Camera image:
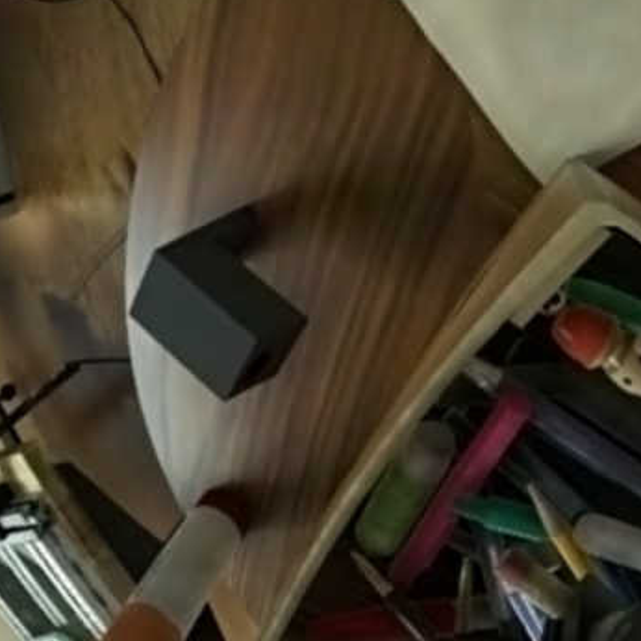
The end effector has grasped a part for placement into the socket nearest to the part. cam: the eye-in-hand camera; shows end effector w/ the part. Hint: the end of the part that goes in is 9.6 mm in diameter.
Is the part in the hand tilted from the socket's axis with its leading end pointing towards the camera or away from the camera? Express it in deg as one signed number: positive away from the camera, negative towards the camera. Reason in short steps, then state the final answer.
If it were straight, the part would be seen about 100° from end-on
It's seen about 101° from end-on
Its tail end leans 101 - 100 = 1° away from the camera, so its leading end points towards the camera
=> -1
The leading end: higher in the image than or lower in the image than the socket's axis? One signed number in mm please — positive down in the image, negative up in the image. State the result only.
-1.6
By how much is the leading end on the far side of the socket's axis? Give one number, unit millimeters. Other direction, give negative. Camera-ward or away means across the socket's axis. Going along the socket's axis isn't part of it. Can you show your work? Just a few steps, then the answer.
Leading end at [502, 558], socket at [256, 367]
Gap along the axis ≈ 83.6 mm
Pushed straight in, it lands at [255, 358]
Its miss has a component of 6.7 px towards the camera
Scale that way ≈ 1.15 px/mm
Offset = 6.7 / 1.15 = 5.8 mm
=> -5.8
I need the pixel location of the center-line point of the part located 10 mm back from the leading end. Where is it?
[532, 581]
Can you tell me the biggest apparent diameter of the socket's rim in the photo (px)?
40
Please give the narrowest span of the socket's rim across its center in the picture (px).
12
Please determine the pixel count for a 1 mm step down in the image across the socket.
3.7
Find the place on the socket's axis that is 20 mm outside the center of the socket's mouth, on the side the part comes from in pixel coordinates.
[310, 412]
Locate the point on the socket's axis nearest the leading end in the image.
[495, 561]
